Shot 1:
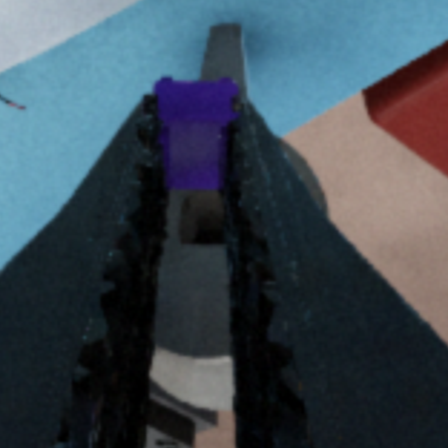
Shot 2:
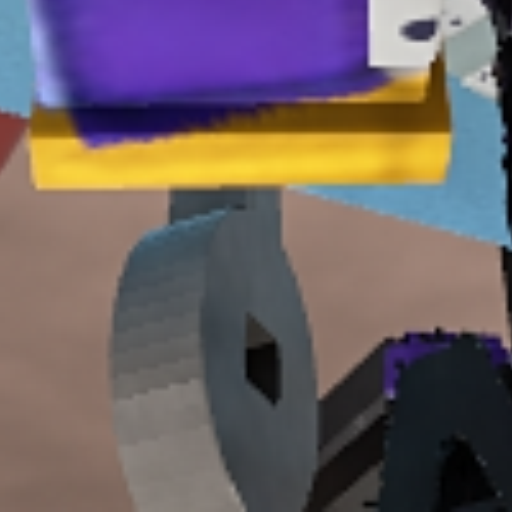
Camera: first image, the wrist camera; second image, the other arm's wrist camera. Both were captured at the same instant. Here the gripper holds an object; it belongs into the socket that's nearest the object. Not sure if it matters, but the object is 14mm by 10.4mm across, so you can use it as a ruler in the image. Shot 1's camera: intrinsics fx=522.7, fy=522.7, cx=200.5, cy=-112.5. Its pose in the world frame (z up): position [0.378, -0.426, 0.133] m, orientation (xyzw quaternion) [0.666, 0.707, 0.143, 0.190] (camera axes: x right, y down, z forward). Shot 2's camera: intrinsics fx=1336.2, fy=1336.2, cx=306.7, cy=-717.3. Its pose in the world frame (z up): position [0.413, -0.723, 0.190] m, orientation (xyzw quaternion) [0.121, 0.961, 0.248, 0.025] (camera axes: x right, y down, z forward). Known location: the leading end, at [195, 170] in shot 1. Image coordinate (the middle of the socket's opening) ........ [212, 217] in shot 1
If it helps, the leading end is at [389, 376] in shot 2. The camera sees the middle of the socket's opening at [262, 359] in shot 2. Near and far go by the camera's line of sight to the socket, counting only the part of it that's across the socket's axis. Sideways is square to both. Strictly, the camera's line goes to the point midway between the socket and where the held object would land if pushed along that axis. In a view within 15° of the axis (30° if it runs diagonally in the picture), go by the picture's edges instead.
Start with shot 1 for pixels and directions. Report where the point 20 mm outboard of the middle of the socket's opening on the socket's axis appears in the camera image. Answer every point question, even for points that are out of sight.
[197, 158]
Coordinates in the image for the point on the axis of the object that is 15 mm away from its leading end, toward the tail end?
[195, 128]
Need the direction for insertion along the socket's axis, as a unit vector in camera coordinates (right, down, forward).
[0.17, 0.88, 0.44]
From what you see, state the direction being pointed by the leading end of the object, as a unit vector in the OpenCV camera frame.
[0.00, 0.80, 0.59]
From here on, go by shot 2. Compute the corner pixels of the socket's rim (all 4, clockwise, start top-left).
[245, 309], [280, 342], [279, 411], [243, 378]
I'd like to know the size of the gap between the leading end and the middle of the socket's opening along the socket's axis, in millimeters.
26.2
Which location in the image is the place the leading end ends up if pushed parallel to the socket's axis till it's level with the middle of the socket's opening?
[265, 407]
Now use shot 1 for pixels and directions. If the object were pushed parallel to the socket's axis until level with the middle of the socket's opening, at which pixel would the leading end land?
[217, 251]
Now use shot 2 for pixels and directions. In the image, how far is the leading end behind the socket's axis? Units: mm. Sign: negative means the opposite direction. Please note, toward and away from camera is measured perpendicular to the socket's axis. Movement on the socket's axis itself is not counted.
-1.6
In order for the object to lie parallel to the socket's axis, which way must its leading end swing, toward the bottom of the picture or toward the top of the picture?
Down
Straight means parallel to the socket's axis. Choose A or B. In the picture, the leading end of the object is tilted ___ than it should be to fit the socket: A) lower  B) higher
B
